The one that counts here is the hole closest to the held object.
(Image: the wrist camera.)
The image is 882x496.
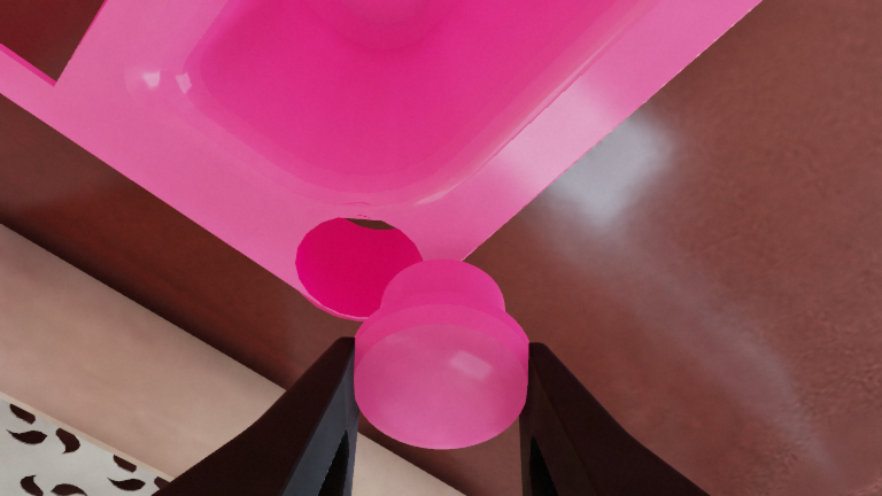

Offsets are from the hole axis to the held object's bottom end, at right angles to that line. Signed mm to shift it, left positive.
16 mm

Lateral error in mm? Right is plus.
16 mm
